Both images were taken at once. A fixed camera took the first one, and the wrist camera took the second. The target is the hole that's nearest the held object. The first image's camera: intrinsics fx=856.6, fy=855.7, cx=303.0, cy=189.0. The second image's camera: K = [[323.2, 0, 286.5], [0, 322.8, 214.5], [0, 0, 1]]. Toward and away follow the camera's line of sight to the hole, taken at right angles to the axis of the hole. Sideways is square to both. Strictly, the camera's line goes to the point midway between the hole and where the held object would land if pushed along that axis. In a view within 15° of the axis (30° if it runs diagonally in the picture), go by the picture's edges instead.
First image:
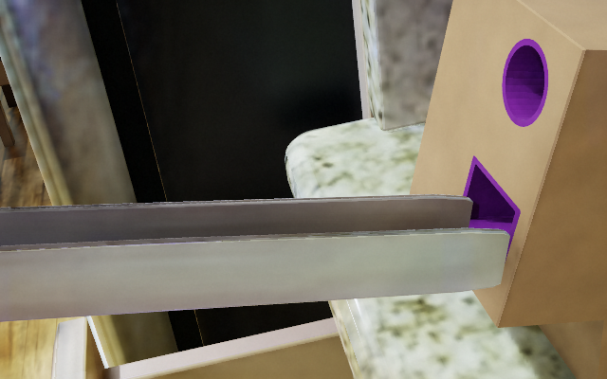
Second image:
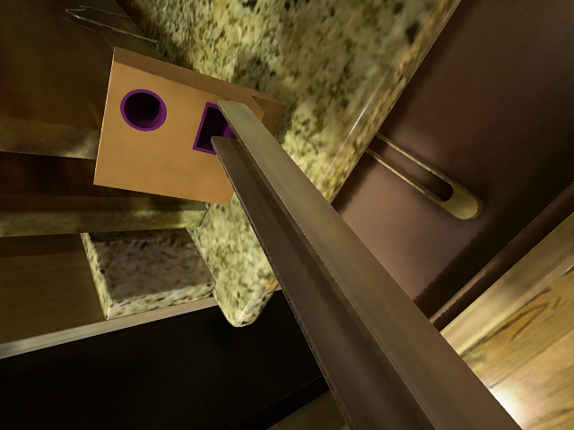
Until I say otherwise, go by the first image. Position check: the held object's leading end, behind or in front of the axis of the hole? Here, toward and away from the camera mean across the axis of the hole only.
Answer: In front
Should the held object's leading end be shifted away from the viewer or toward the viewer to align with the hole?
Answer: Away
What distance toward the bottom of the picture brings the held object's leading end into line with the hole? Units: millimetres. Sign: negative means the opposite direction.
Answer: -6.8
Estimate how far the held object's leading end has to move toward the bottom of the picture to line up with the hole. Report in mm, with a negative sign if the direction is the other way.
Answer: -6.8
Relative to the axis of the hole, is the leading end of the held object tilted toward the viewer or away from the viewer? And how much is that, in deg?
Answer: Away, 0.2°
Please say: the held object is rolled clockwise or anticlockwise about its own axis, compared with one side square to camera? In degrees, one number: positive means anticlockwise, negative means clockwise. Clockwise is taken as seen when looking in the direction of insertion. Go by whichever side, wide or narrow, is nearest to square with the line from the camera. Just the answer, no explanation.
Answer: -27.6
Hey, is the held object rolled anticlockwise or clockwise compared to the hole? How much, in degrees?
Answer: Anticlockwise, 8.5°
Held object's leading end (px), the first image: [484, 239]
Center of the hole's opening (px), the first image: [486, 215]
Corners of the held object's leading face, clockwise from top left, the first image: [469, 195], [511, 232], [500, 286], [460, 245]
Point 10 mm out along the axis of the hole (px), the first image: [454, 216]
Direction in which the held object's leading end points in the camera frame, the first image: [0.96, -0.03, 0.28]
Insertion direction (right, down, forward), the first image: [0.96, -0.02, 0.28]
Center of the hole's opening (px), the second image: [217, 131]
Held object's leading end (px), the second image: [227, 121]
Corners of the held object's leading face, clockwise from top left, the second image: [216, 98], [244, 103], [236, 142], [210, 139]
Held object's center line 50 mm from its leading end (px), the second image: [251, 159]
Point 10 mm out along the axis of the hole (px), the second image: [221, 138]
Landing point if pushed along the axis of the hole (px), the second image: [225, 119]
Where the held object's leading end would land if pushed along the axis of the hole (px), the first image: [497, 239]
